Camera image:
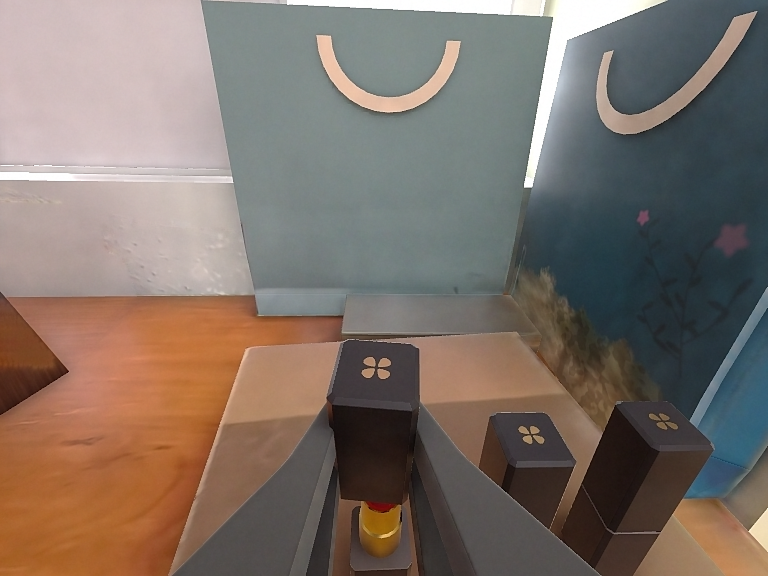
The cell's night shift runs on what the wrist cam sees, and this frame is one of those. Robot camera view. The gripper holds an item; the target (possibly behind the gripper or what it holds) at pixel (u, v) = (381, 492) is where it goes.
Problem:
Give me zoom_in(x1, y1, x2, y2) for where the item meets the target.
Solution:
zoom_in(200, 310, 460, 570)
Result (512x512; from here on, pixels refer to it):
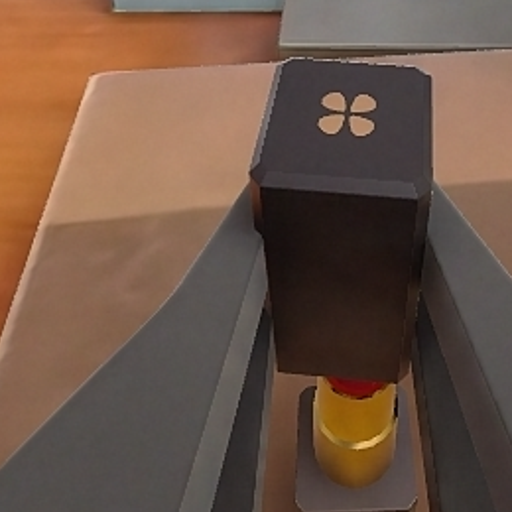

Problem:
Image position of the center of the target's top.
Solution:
(357, 358)

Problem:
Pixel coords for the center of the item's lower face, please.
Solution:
(344, 307)

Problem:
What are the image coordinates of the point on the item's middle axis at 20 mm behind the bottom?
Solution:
(345, 231)

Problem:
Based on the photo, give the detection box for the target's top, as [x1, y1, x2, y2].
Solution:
[317, 321, 397, 399]

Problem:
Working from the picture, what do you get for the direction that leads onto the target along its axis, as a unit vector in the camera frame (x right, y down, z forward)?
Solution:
[-0.03, 0.90, 0.44]

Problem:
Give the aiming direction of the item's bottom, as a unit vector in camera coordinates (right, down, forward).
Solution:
[-0.02, 0.82, 0.57]

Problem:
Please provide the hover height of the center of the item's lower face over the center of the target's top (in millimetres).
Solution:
12.0

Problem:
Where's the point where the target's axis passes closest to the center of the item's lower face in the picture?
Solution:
(359, 309)

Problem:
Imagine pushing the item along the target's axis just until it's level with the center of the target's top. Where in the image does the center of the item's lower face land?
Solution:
(343, 356)

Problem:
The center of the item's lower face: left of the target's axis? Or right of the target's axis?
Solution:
Left

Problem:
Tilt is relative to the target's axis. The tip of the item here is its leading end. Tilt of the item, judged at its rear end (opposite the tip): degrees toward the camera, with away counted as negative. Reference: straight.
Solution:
8.2°

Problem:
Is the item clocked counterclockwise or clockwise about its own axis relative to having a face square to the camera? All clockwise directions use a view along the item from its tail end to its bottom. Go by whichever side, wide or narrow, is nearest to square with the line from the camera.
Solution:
Clockwise

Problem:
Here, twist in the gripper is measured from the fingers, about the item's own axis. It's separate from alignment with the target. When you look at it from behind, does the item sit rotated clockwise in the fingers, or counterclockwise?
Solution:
clockwise

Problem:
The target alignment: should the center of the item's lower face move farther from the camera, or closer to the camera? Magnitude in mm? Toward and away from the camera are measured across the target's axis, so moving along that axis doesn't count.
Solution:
0.3 mm closer
